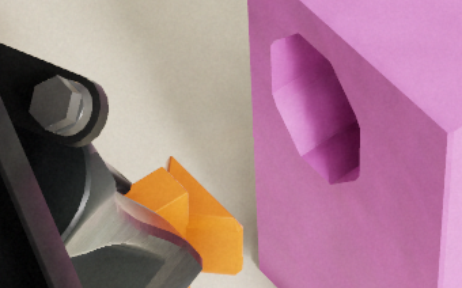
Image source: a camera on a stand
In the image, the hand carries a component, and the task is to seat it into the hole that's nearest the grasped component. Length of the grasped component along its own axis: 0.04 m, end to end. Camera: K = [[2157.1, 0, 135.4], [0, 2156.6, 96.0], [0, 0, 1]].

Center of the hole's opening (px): (314, 110)
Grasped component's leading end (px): (208, 212)
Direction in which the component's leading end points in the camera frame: [0.80, -0.47, 0.37]
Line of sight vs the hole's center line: 67°
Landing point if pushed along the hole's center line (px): (315, 143)
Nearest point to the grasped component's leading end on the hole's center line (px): (205, 180)
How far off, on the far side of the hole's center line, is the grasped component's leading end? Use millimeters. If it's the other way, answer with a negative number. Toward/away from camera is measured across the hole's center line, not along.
+7
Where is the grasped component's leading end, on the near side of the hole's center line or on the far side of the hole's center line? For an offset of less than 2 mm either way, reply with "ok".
Far side
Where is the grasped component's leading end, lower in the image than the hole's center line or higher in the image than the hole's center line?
Lower
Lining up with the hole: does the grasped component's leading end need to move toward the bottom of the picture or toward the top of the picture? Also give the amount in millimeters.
Up, 5 mm
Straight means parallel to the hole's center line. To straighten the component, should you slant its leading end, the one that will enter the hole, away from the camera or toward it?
toward
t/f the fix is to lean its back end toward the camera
false
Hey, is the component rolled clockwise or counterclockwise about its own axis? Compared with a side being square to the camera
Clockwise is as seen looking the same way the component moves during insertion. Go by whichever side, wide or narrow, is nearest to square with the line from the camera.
Counterclockwise
